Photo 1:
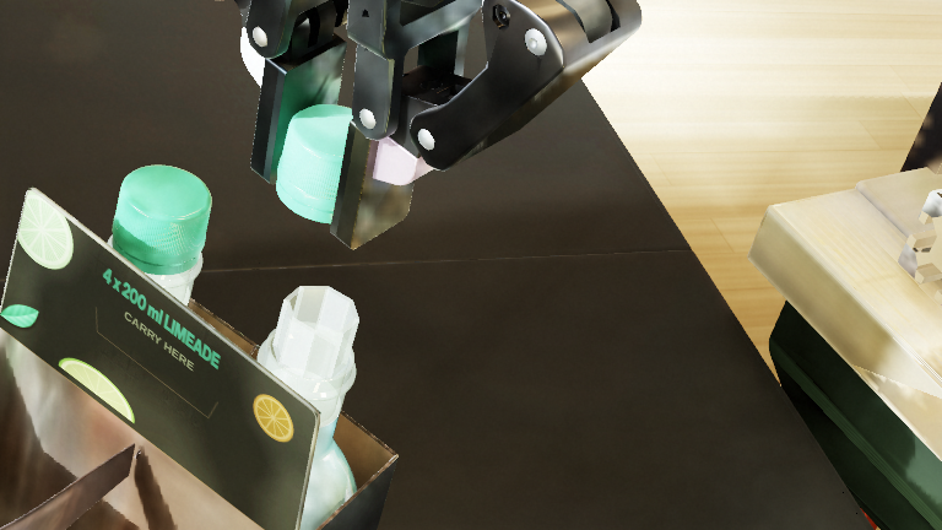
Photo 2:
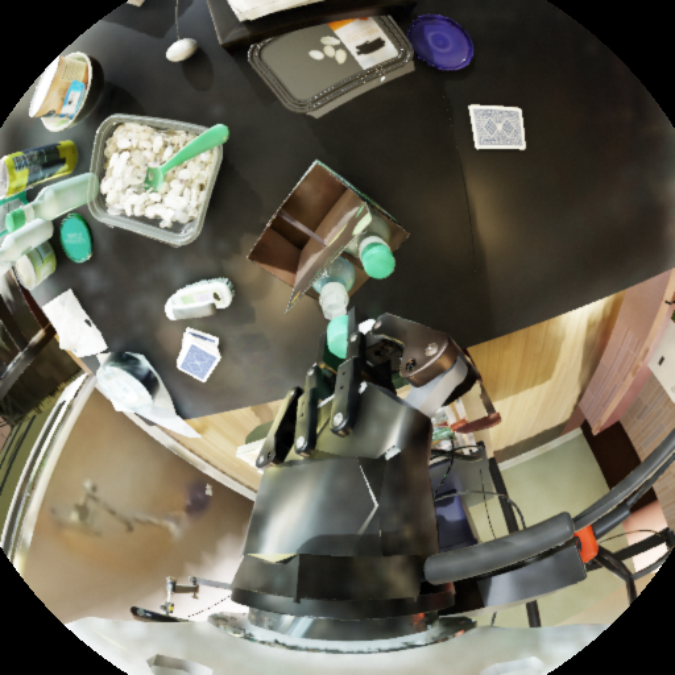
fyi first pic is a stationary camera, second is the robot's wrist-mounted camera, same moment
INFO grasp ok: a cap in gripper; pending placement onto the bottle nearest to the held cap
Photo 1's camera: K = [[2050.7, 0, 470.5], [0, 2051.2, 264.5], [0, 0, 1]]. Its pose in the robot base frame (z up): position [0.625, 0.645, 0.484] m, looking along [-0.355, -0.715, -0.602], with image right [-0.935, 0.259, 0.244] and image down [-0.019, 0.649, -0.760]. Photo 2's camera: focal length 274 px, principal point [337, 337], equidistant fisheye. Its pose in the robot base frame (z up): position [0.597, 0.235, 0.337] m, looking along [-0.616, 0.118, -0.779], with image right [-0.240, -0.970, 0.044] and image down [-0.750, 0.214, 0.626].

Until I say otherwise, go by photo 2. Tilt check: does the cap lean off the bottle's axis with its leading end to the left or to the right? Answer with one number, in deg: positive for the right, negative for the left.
-1
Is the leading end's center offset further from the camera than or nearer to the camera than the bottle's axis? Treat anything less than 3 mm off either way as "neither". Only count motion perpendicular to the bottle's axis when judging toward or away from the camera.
nearer
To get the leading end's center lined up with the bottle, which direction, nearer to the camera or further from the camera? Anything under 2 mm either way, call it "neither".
further
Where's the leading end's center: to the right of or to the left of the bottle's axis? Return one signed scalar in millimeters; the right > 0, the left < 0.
6.2
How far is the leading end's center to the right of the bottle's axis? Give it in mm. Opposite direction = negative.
6.2
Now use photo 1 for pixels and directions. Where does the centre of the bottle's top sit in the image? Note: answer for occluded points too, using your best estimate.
[321, 309]
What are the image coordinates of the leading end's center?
[323, 194]
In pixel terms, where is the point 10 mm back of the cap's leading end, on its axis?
[331, 162]
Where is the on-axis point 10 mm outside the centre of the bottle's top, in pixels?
[329, 280]
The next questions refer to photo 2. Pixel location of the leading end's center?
[344, 328]
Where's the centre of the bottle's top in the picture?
[334, 311]
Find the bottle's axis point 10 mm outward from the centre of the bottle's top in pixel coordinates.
[335, 318]
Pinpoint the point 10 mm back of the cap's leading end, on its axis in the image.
[345, 337]
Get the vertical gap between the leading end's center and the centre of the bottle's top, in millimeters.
32.8
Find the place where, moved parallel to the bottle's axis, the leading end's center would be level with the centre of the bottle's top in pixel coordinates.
[341, 305]
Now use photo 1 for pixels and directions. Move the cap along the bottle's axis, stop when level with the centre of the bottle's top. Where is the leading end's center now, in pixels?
[298, 291]
